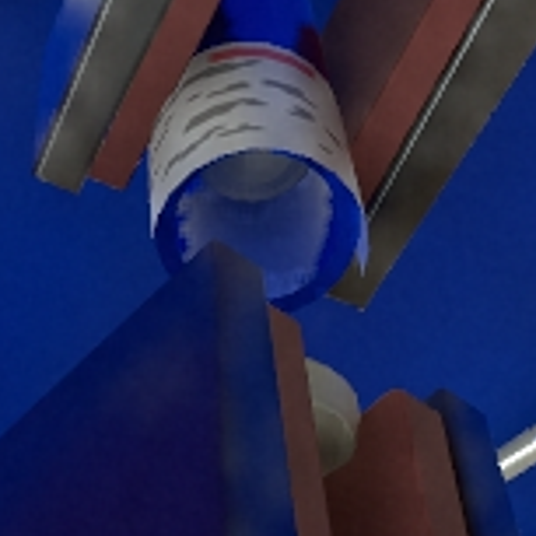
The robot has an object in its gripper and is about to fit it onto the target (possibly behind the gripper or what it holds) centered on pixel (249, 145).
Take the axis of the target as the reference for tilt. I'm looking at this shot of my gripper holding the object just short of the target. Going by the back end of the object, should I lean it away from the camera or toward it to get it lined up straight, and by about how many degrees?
Toward the camera, 23°

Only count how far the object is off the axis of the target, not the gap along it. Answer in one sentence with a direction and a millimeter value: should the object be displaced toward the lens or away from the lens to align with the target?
It should be displaced 2.2 mm toward the lens.

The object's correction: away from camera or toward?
Toward the camera.

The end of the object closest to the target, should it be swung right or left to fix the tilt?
It should be swung left.

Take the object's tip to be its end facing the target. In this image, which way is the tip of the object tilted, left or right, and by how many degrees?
Right, 11 degrees

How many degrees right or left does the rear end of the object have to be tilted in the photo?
11° right.
